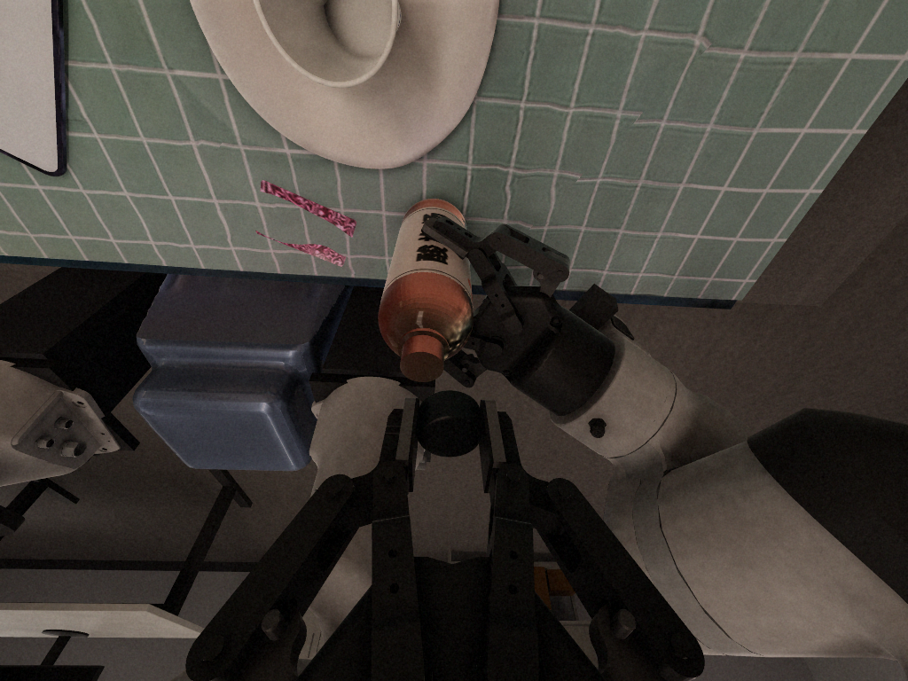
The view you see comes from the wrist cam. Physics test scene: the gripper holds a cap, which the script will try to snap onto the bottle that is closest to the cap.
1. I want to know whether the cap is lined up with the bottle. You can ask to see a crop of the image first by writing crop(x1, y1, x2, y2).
crop(360, 270, 550, 460)
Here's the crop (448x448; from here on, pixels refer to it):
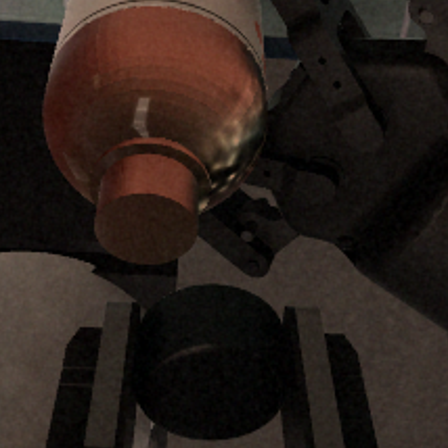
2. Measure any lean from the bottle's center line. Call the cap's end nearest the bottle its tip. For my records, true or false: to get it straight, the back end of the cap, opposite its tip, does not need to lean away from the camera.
False
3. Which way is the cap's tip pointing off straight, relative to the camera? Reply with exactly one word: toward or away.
away
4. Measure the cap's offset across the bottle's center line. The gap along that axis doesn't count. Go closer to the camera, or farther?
Farther.
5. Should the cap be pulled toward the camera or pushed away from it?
pushed
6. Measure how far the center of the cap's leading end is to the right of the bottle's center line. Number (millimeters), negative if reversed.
15.9
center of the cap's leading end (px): (211, 335)
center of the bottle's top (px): (146, 230)
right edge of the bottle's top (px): (198, 232)
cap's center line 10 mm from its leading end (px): (211, 372)
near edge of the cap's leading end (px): (216, 282)
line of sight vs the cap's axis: 47 degrees
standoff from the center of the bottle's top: 31.3 mm
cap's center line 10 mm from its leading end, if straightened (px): (210, 375)
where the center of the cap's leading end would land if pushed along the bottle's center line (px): (212, 229)
